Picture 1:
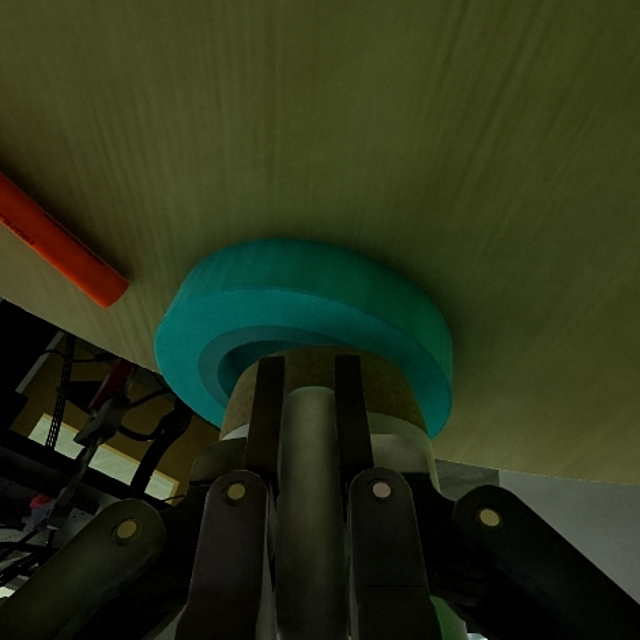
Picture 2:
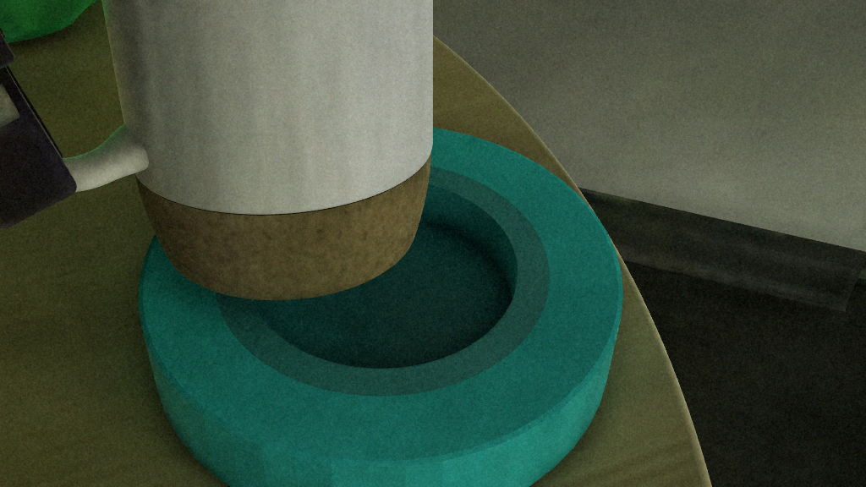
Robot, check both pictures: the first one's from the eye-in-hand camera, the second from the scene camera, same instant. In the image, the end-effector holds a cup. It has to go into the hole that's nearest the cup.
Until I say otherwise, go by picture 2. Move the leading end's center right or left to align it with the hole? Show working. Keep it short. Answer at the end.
Leading end at (292, 237), hole at (383, 264)
Gap along the axis ≈ 9.8 mm
Pushed straight in, it lands at (294, 260)
Its miss has a component of 88.0 px left
Scale that way ≈ 3.21 px/mm
Offset = 88.0 / 3.21 = 27.4 mm
So: right
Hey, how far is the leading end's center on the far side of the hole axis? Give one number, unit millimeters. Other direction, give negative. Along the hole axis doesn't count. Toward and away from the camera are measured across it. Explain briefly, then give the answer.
Picture 2: leading end at (292, 237), hole at (383, 264)
Picture 1: leading end at (321, 388), hole at (297, 393)
Let g be the gap along the axis, d the offset away from picture 2's camera, and s the offset to the right in picture 2
s ≈ -27.4 mm
In picture 2 it looks 8.6 mm out along the axis: 0.72 g + 0.7 d + 0.04 s = 8.6
In picture 1 it looks 9.6 mm across the axis (right is positive): 0.98 d - 0.21 s = 9.6
Solving: g = 9.7 mm, d = 3.9 mm
So: +3.9
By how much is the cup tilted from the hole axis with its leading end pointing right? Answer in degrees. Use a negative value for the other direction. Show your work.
Leading end at (292, 237)
50 mm back along its center line: (279, 82)
If it were straight, that would be at (279, 102)
The difference has a component of 1.6 px left
At about 3.64 px/mm, that's 1.6 / 3.64 = 0.4 mm
Its rear end leans asin(0.4 / 50) = 0° that way
So: 0
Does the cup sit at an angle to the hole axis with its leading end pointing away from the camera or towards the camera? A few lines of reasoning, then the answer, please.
Leading end at (292, 237)
50 mm back along its center line: (279, 82)
If it were straight, that would be at (279, 102)
The difference has a component of 24.1 px away from the camera
At about 2.06 px/mm, that's 24.1 / 2.06 = 11.7 mm
Its rear end leans asin(11.7 / 50) = 14° that way, so its leading end points towards the camera
So: towards
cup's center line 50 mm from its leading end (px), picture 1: (325, 505)
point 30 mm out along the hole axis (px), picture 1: (283, 448)
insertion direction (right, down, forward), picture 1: [0.19, -0.73, 0.65]
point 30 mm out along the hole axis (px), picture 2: (382, 190)
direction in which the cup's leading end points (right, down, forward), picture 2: [0.01, 0.87, 0.49]
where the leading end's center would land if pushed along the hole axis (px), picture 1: (325, 370)
